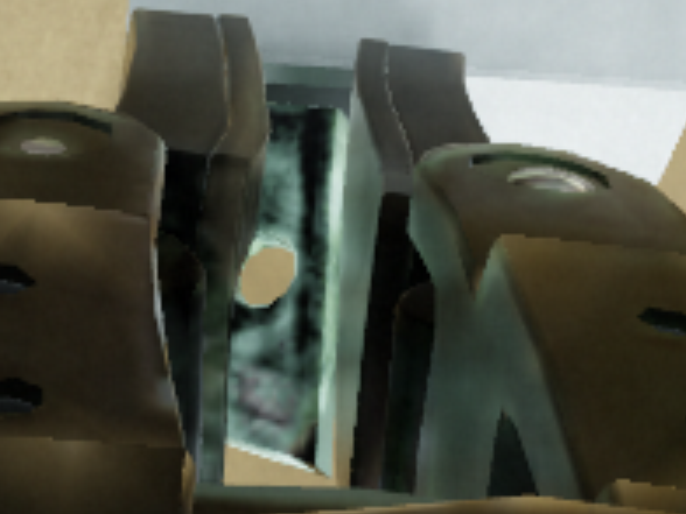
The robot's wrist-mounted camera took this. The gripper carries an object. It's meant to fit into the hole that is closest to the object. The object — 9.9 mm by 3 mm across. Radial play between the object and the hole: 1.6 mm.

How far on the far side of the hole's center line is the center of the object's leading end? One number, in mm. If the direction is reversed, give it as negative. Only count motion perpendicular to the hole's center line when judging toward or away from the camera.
-2.7

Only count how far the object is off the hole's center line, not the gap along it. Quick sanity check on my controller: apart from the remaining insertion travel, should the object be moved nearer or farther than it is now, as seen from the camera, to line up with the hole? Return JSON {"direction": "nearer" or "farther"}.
{"direction": "farther"}

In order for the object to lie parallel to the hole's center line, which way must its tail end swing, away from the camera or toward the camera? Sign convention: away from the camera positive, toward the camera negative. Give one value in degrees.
-1

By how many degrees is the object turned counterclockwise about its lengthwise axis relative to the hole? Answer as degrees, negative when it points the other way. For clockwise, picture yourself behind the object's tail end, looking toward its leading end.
20

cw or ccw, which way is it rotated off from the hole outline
ccw

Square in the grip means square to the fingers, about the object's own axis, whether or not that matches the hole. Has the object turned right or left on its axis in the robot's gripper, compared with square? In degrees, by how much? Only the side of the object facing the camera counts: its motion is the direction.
Left, 21°

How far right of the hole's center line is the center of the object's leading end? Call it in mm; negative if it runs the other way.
0.2

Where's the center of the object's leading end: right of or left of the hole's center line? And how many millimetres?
Right, 0.2 mm

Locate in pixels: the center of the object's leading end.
[277, 99]

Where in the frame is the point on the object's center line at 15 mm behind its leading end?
[264, 311]

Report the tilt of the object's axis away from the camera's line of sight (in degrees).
70°

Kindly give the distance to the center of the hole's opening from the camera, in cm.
18.8 cm

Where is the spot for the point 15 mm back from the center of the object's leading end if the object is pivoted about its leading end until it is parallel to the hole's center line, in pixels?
[266, 310]

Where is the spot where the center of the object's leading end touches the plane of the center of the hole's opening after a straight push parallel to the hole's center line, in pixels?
[277, 85]
